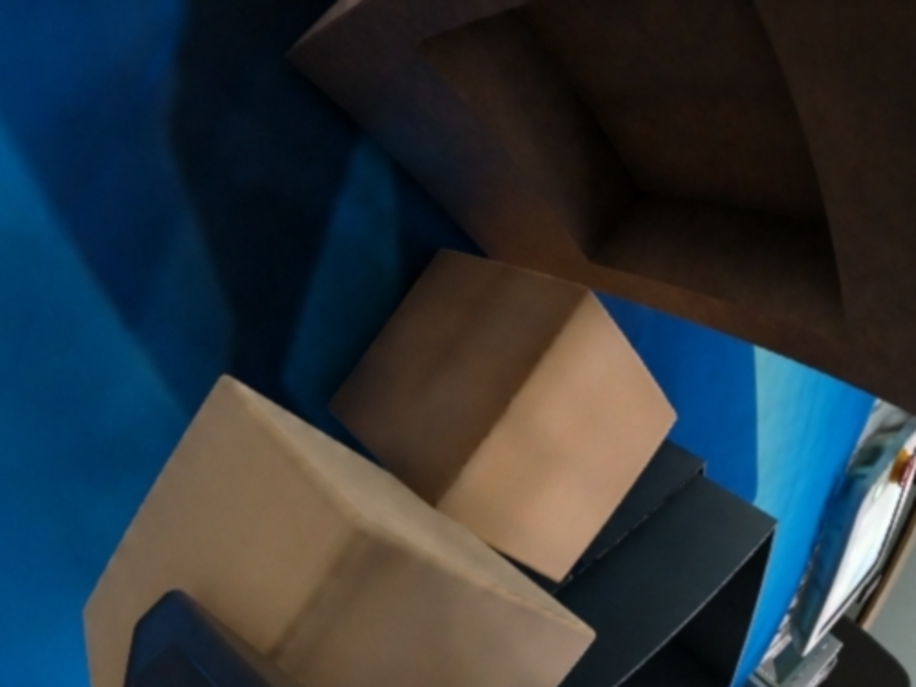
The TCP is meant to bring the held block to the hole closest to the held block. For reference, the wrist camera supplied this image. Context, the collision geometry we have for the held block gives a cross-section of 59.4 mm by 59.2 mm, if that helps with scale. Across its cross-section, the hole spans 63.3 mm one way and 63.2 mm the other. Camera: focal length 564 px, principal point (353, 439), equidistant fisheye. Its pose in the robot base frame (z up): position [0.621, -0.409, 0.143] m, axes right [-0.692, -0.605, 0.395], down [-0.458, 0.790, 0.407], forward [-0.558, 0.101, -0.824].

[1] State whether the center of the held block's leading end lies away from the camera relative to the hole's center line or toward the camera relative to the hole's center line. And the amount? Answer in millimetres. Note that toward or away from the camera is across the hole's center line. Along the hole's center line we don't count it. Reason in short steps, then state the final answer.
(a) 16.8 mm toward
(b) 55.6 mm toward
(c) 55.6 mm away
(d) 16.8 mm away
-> Leading end at (406, 501), hole at (637, 168)
Gap along the axis ≈ 65.3 mm
Pushed straight in, it lands at (619, 214)
Its miss has a component of 47.6 px away from the camera
Scale that way ≈ 2.84 px/mm
Offset = 47.6 / 2.84 = 16.8 mm
Final answer: d
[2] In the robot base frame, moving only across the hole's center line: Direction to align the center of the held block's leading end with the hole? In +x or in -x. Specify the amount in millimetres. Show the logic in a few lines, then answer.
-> Move right ≈ -1.9 mm, along [-0.75, 0.00, 0.66]
Move away from the camera ≈ -16.7 mm, along [-0.66, 0.00, -0.75]
x: -1.9 × -0.75 + -16.7 × -0.66 = 12.4 mm
Final answer: 12.4 mm +x
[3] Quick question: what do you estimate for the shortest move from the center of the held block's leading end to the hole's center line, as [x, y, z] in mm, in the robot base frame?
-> [12.5, 0.0, 11.3]
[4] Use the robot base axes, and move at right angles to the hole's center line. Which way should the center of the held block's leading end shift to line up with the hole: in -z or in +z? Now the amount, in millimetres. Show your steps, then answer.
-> Move right ≈ -1.9 mm, along [-0.75, 0.00, 0.66]
Move away from the camera ≈ -16.7 mm, along [-0.66, 0.00, -0.75]
z: -1.9 × 0.66 + -16.7 × -0.75 = 11.3 mm
Final answer: 11.3 mm +z
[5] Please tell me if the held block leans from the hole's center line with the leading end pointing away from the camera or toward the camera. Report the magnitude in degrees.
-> 2° away
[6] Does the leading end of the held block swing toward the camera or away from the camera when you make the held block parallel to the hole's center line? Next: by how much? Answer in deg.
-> 2° toward
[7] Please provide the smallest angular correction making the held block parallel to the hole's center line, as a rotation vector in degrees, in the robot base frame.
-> [-4, 0, -1]
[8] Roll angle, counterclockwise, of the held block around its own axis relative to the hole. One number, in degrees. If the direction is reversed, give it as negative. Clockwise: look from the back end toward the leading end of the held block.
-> -1
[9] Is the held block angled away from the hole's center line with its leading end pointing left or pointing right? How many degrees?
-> 4° left
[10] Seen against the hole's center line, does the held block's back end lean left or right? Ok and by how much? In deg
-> 4° right
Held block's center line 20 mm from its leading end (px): (341, 592)
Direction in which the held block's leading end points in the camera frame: [0.56, -0.83, -0.06]
